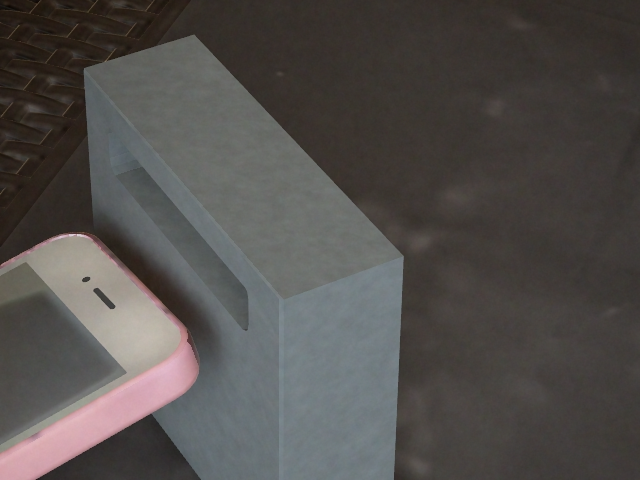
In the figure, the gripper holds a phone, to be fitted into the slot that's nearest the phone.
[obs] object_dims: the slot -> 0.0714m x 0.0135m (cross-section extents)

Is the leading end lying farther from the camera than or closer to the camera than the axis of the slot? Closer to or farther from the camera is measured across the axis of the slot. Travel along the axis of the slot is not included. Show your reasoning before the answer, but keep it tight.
Leading end at (147, 294), slot at (175, 227)
Gap along the axis ≈ 9.5 mm
Pushed straight in, it lands at (183, 281)
Its miss has a component of 10.9 px farther from the camera
Scale that way ≈ 1.44 px/mm
Offset = 10.9 / 1.44 = 7.6 mm
Answer: farther

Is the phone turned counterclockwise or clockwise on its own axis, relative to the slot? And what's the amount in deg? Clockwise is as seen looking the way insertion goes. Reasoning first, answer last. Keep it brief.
Across its leading end, its midline runs from (140, 277) to (154, 311)
Matched to the slot, that would run from (142, 279) to (152, 309)
So it's rolled about 10° counterclockwise
Answer: 10° counterclockwise

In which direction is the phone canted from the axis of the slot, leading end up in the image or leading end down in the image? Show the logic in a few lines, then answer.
Leading end at (147, 294)
30 mm back along its center line: (36, 356)
If it were straight, that would be at (31, 335)
The difference has a component of 21.7 px down in the image
At about 4.31 px/mm, that's 21.7 / 4.31 = 5.0 mm
Its rear end leans asin(5.0 / 30) = 10° that way, so its leading end points up in the image
Answer: up

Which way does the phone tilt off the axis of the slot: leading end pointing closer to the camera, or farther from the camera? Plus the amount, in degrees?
7° closer
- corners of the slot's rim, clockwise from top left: (107, 125), (248, 291), (248, 336), (110, 169)
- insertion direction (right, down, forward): [0.87, -0.31, 0.39]
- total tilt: 12°
